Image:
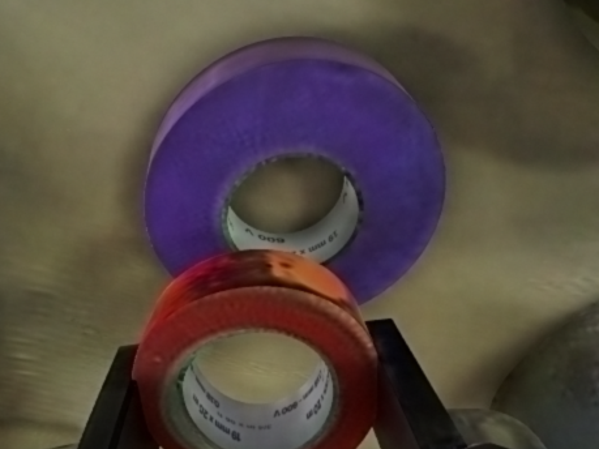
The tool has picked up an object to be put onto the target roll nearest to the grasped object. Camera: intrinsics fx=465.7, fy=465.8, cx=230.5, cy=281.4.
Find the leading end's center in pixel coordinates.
[256, 350]
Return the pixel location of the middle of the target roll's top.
[293, 220]
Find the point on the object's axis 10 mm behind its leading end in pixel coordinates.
[257, 377]
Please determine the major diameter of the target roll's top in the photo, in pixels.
307
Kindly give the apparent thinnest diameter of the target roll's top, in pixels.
259
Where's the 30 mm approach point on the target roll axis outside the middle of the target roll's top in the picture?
[309, 303]
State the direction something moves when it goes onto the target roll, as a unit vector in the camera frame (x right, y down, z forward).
[0.00, -0.65, 0.76]
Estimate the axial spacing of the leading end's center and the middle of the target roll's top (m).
0.024
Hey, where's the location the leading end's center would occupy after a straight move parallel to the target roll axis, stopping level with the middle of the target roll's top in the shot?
[252, 282]
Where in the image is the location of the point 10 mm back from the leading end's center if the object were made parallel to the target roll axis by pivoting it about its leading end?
[258, 385]
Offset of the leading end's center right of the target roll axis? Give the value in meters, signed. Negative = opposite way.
-0.012
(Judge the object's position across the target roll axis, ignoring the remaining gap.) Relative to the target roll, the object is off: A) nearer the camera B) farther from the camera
B
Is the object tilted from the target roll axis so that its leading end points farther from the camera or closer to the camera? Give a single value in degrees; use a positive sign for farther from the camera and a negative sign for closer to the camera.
+13.3
